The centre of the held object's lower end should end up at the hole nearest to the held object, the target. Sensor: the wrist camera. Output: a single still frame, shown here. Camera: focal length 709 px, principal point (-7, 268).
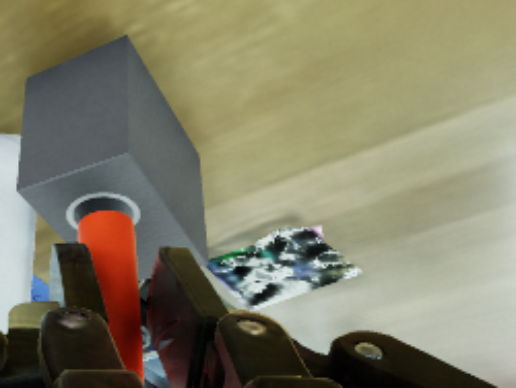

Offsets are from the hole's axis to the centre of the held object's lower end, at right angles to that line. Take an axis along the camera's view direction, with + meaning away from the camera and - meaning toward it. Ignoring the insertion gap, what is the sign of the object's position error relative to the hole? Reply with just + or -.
-
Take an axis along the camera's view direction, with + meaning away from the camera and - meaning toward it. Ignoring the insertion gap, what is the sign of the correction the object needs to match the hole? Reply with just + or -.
+
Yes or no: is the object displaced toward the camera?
Yes
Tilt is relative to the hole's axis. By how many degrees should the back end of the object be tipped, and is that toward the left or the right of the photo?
3°, toward the left.
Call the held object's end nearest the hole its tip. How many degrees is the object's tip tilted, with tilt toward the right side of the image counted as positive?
-3°
